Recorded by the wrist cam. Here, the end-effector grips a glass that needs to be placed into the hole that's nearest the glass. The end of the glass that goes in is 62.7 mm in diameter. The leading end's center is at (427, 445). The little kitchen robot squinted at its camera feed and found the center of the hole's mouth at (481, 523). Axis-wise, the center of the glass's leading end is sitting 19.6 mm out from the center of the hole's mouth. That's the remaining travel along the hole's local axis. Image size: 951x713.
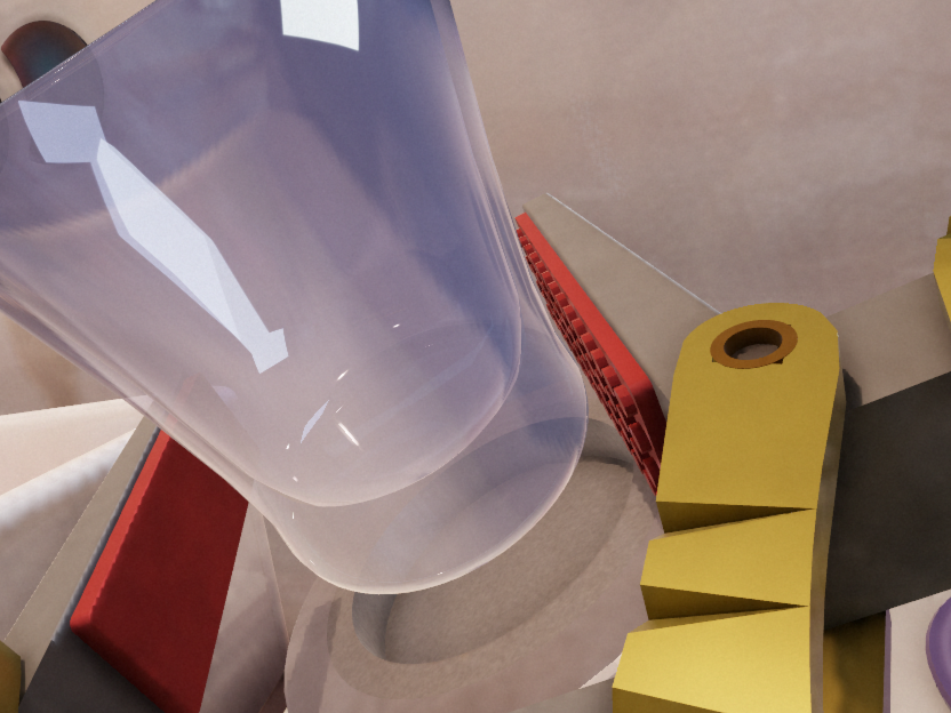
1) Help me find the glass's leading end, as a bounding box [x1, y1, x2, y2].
[290, 333, 589, 598]

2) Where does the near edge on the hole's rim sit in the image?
(545, 607)

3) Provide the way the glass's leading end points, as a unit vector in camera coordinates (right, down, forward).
[0.46, 0.70, 0.55]

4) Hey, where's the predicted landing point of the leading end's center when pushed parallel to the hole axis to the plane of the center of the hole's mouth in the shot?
(484, 519)

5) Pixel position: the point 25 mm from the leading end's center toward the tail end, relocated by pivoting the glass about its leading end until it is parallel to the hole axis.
(349, 343)

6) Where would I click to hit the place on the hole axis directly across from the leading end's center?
(424, 448)

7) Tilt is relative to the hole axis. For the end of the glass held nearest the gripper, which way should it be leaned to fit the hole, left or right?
left

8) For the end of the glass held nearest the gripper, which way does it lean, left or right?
right

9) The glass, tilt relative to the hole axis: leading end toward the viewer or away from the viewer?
away

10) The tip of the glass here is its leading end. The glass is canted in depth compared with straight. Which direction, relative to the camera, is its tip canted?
Away from the camera
